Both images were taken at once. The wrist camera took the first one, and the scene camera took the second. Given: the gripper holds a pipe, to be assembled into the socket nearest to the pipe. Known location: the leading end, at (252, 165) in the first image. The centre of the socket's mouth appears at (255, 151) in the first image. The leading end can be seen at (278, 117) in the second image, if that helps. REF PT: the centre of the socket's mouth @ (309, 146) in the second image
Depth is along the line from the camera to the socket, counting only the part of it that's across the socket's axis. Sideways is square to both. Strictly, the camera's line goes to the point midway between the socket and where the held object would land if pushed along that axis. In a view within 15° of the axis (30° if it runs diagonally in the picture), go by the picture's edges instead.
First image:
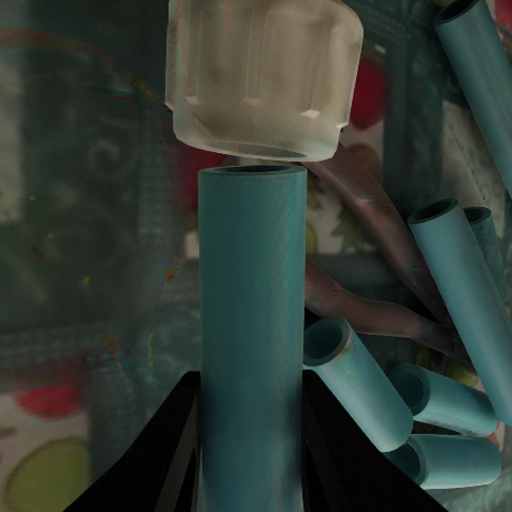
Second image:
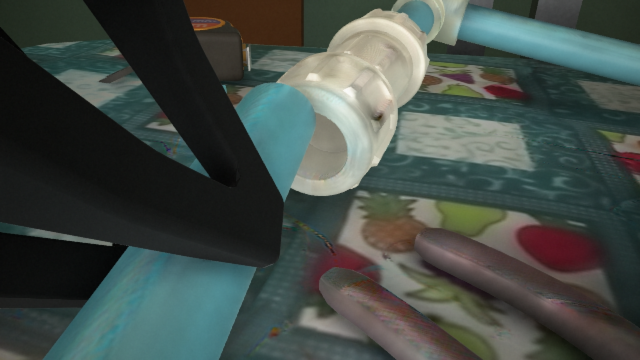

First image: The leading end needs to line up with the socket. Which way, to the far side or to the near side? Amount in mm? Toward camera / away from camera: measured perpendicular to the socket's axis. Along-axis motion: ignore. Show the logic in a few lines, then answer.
The first image: leading end at (252, 165), socket at (255, 151)
The second image: leading end at (278, 117), socket at (309, 146)
Let g be the gap along the axis, d the offset away from the first image's camera, and s the offset to the right in the first image
s ≈ -0.2 mm
In the first image it looks 2.8 mm out along the axis: 0.99 g + 0.11 d = 2.8
In the second image it looks -11.6 mm across the axis (right is positive): 0.94 d + 0.34 s = -11.6
Solving: g = 4.2 mm, d = -12.3 mm
=> far side, 12.3 mm
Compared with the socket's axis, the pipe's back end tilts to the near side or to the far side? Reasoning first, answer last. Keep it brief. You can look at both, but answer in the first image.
If it were straight, the pipe would be seen about 85° from end-on
It's seen about 93° from end-on
Its back end leans 93 - 85 = 8° to the far side, so its leading end points to the near side
=> far side
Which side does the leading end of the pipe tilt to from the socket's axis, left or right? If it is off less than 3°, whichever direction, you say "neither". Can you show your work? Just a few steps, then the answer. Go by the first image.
Leading end at (252, 165)
50 mm back along its center line: (251, 404)
If it were straight, that would be at (225, 418)
The difference has a component of 25.0 px right
At about 4.89 px/mm, that's 25.0 / 4.89 = 5.1 mm
Its back end leans asin(5.1 / 50) = 6° that way, so its leading end points left
=> left
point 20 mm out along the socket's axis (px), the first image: (245, 242)
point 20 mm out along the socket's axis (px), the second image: (280, 181)
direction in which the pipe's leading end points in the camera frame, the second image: [0.19, -0.55, 0.81]
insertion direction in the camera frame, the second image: [0.34, -0.49, 0.80]
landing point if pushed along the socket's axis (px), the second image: (284, 111)
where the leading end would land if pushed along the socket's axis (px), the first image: (255, 143)
